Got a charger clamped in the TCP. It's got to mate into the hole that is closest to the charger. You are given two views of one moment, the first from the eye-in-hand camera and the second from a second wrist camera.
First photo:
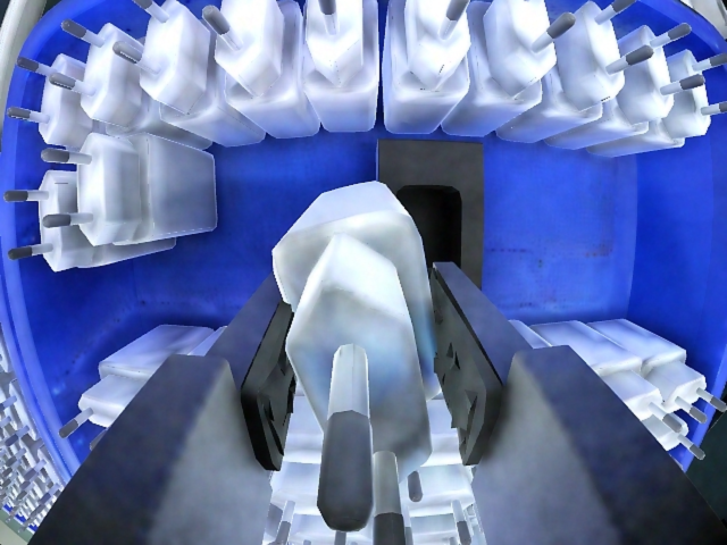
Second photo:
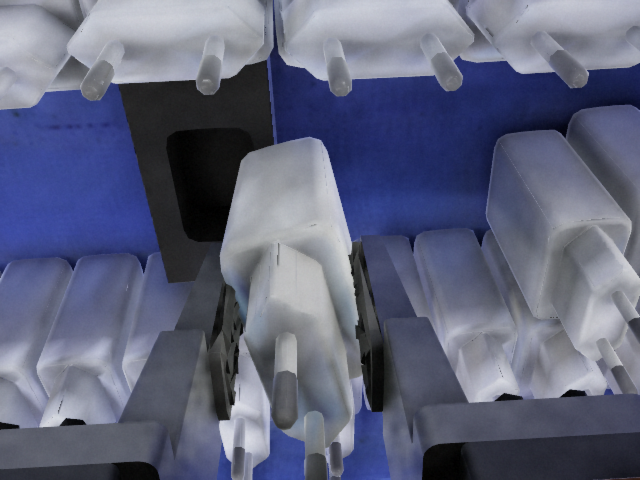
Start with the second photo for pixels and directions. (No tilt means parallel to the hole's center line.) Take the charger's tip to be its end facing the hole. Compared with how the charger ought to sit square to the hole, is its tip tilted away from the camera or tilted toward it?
Away from the camera
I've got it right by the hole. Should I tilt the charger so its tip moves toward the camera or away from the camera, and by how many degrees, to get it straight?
Tip toward the camera, 10.1°
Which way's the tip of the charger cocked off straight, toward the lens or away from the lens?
Away
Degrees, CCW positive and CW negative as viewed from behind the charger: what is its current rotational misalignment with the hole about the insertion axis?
12.2°
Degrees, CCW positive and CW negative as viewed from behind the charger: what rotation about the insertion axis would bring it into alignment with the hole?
-12.2°
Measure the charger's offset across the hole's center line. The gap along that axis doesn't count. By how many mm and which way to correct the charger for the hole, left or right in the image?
24 mm left
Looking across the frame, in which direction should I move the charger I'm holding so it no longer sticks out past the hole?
To the left.
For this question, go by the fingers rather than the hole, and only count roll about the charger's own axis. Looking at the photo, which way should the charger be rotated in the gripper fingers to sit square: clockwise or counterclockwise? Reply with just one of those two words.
clockwise
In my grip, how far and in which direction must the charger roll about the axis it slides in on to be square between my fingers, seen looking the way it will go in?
12.2° clockwise
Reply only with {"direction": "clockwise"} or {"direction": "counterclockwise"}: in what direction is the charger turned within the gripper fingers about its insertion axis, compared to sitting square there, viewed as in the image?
{"direction": "counterclockwise"}
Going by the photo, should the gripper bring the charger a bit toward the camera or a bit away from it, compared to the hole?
A bit away from the camera, 3 mm.
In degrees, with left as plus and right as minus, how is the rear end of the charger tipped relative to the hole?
+2.5°
